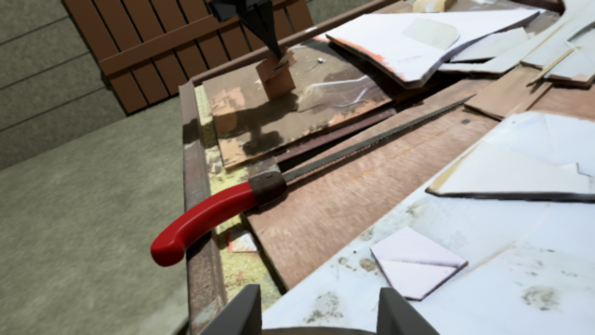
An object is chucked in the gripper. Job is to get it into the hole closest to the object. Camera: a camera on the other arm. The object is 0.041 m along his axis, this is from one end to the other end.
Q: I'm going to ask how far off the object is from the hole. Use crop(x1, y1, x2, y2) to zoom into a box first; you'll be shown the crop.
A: crop(230, 40, 330, 140)
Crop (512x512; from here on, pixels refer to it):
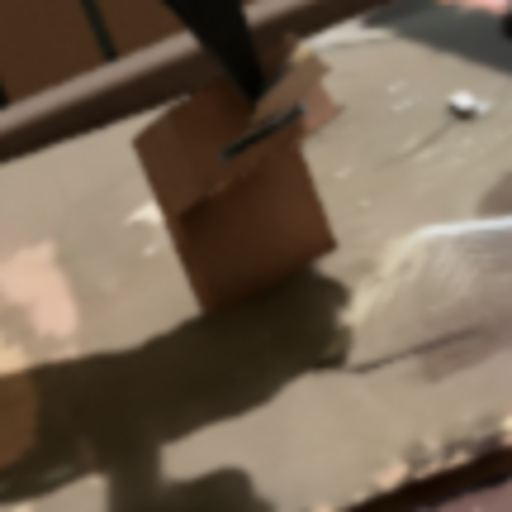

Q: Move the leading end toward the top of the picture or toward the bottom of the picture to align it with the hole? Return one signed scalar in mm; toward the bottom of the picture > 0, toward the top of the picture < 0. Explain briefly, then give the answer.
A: Leading end at (278,109), hole at (262,131)
Gap along the axis ≈ 2.2 mm
Pushed straight in, it lands at (276,111)
Its miss has a component of 20.8 px toward the top of the picture
Scale that way ≈ 3.74 px/mm
Offset = 20.8 / 3.74 = 5.6 mm
So: 5.6

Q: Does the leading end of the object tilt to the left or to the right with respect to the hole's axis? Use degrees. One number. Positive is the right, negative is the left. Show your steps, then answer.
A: Leading end at (278,109)
30 mm back along its center line: (301,65)
If it were straight, that would be at (310,86)
The difference has a component of 8.4 px to the left
At about 3.73 px/mm, that's 8.4 / 3.73 = 2.3 mm
Its back end leans asin(2.3 / 30) = 4° that way, so its leading end points to the right
So: 4

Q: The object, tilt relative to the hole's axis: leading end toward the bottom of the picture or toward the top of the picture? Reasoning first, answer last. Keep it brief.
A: Leading end at (278,109)
30 mm back along its center line: (301,65)
If it were straight, that would be at (310,86)
The difference has a component of 21.4 px toward the top of the picture
At about 3.91 px/mm, that's 21.4 / 3.91 = 5.5 mm
Its back end leans asin(5.5 / 30) = 11° that way, so its leading end points toward the bottom of the picture
So: down

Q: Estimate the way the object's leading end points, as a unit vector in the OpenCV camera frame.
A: [-0.22, 0.18, 0.96]
